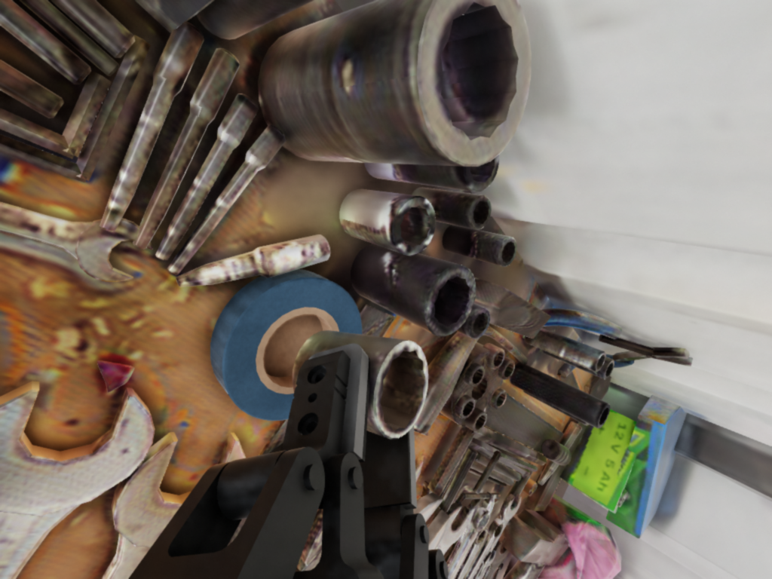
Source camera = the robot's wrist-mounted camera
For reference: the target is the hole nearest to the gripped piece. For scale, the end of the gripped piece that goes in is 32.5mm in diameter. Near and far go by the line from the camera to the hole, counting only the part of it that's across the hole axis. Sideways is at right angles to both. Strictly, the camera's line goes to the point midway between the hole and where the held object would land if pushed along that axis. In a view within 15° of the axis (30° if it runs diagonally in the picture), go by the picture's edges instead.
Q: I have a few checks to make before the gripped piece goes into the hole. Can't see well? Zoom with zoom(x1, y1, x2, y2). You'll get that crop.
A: zoom(170, 250, 440, 520)
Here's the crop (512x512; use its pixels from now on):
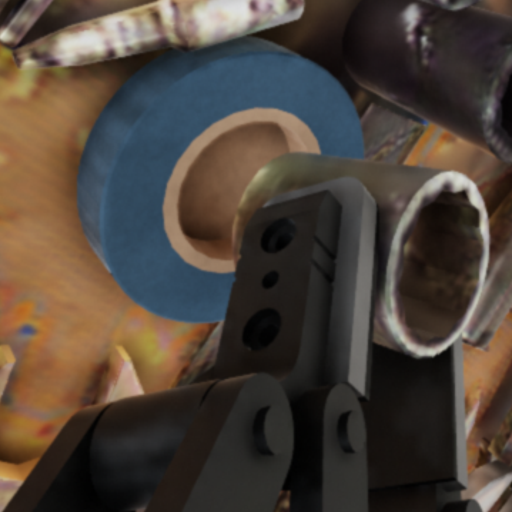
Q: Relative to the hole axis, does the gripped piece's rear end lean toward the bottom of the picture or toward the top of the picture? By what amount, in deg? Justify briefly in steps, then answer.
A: Leading end at (289, 225)
30 mm back along its center line: (400, 253)
If it were straight, that would be at (372, 293)
The difference has a component of 49.3 px toward the top of the picture
At about 5.38 px/mm, that's 49.3 / 5.38 = 9.2 mm
Its rear end leans asin(9.2 / 30) = 18° that way, so its leading end points toward the bottom of the picture
Answer: up, 18 degrees
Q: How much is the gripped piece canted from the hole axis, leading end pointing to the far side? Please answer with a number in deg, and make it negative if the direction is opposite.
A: -2
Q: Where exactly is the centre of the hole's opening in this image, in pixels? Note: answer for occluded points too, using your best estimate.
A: (248, 191)
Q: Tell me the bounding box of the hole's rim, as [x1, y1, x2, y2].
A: [177, 121, 311, 260]
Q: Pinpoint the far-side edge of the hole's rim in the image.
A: (291, 226)
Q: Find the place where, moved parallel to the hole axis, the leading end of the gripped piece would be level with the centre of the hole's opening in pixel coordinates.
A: (246, 190)
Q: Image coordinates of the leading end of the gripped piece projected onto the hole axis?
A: (291, 226)
